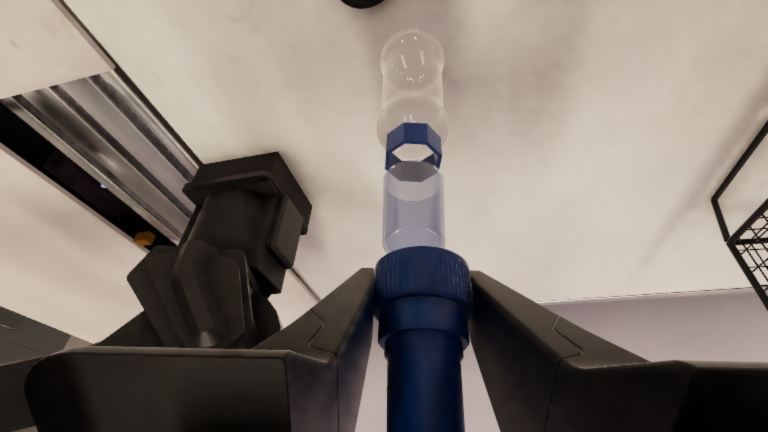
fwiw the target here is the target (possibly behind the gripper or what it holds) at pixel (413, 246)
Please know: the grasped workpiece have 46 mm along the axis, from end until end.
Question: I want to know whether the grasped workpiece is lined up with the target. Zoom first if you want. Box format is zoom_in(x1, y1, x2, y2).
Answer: zoom_in(290, 72, 650, 432)
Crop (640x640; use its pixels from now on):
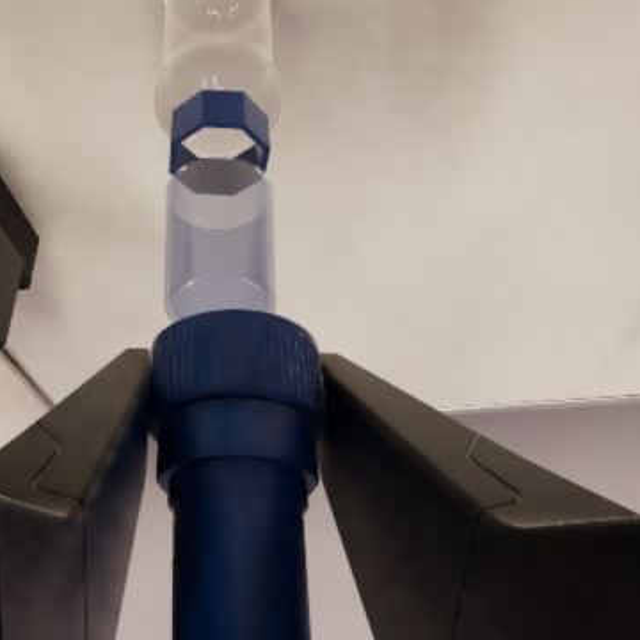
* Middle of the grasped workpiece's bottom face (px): [233, 354]
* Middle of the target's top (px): [219, 310]
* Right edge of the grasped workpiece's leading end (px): [317, 354]
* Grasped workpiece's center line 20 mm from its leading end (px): [236, 472]
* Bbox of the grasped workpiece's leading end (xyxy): [150, 308, 318, 393]
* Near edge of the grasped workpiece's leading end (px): [233, 307]
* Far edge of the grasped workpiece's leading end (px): [233, 393]
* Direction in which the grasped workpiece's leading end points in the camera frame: [0.04, -0.78, 0.63]
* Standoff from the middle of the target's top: 10.6 mm
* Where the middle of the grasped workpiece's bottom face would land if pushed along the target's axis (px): [232, 302]

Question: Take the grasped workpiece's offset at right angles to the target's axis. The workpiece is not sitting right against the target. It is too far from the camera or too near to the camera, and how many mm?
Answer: Too near to the camera, by 2.4 mm.
